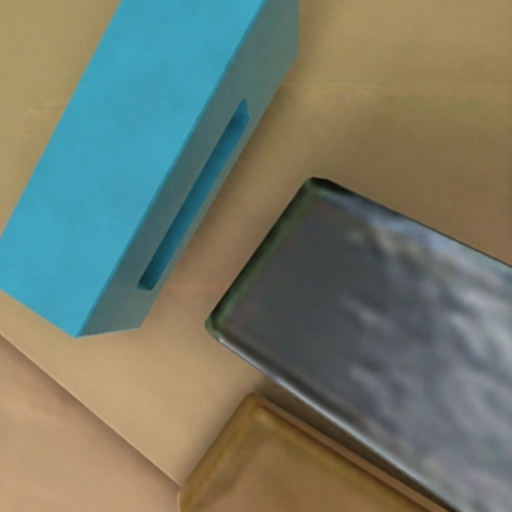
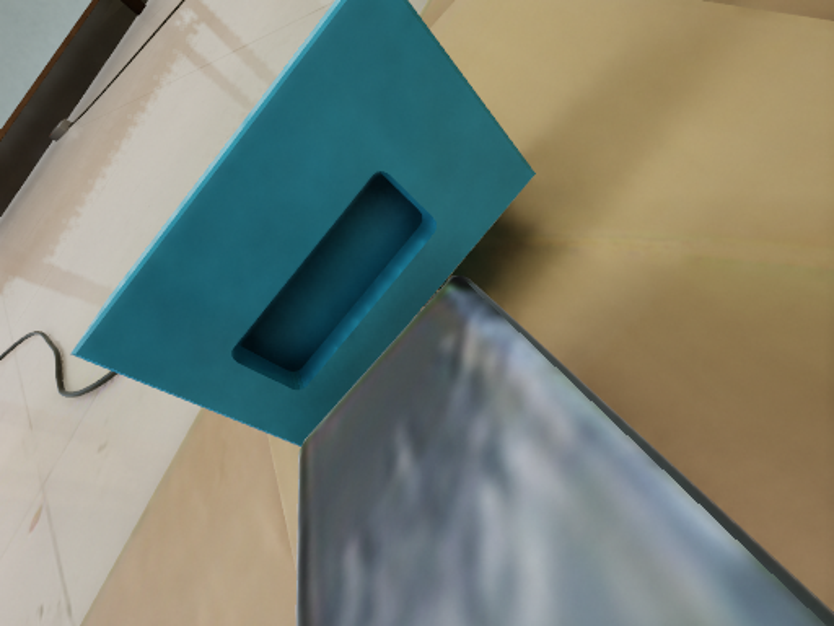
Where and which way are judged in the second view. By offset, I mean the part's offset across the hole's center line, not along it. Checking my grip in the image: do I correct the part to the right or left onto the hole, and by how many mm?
Left, 9.3 mm

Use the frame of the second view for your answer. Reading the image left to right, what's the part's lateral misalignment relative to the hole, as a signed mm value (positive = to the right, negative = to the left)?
+9.3 mm

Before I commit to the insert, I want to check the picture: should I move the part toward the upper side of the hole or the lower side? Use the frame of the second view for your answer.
Move it toward the upper side in the picture.

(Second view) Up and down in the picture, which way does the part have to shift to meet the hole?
Up

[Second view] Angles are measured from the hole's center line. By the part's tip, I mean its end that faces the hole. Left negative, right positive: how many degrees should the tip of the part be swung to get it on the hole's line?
-8°

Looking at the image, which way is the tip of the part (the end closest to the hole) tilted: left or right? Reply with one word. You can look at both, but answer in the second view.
right

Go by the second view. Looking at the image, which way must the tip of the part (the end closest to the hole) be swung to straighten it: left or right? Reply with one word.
left
